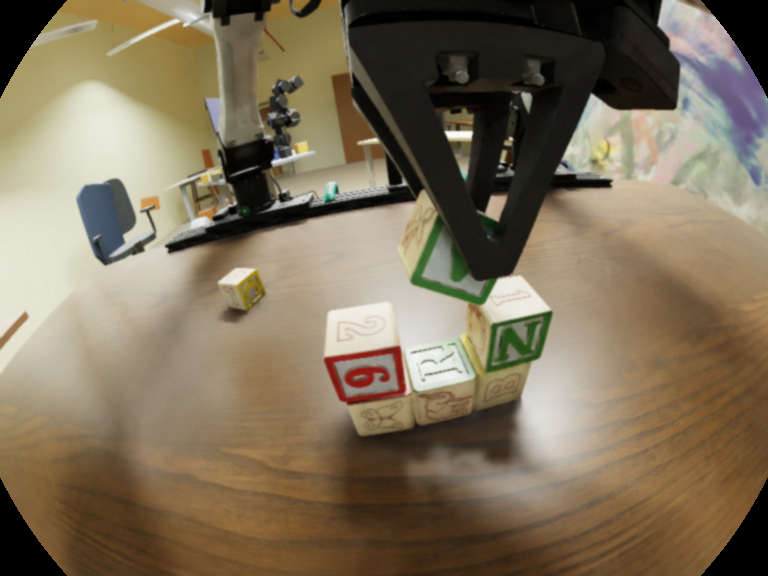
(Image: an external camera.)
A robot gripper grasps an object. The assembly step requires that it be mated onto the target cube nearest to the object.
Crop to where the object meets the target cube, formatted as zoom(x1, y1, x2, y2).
zoom(340, 200, 560, 420)
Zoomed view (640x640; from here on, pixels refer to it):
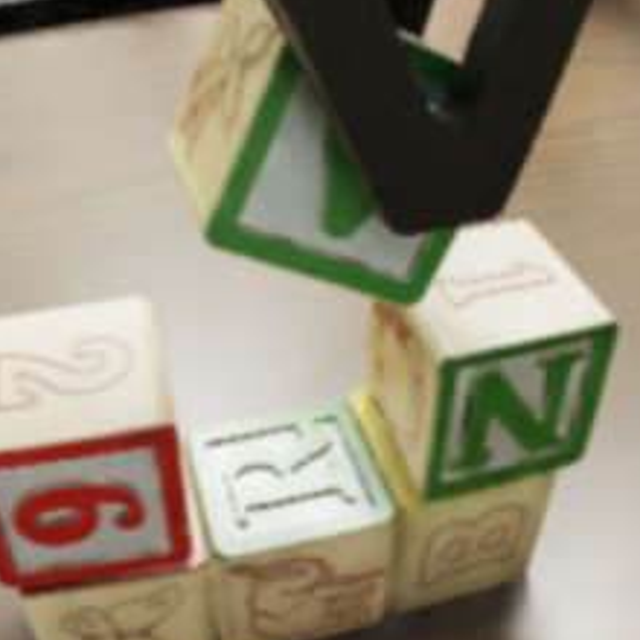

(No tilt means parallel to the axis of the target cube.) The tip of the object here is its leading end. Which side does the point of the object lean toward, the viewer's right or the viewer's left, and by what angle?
The viewer's left, 26°

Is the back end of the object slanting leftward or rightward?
It slants rightward.

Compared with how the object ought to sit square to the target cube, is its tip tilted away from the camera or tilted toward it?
Toward it

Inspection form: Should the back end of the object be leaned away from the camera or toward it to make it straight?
The back end should be leaned 14° toward the camera.

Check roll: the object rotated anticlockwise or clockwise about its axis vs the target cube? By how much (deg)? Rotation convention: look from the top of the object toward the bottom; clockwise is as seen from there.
Clockwise, 2 degrees

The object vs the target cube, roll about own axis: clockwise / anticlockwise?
Clockwise

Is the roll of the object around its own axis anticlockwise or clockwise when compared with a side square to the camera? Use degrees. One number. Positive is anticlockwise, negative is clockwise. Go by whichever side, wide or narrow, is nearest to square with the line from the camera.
24

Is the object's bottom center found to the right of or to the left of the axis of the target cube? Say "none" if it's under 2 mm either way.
none

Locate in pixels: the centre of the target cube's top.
(285, 471)

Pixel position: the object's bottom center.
(281, 229)

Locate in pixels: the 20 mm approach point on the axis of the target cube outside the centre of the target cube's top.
(284, 381)

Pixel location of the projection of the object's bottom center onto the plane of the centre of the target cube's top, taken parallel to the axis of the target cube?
(287, 473)
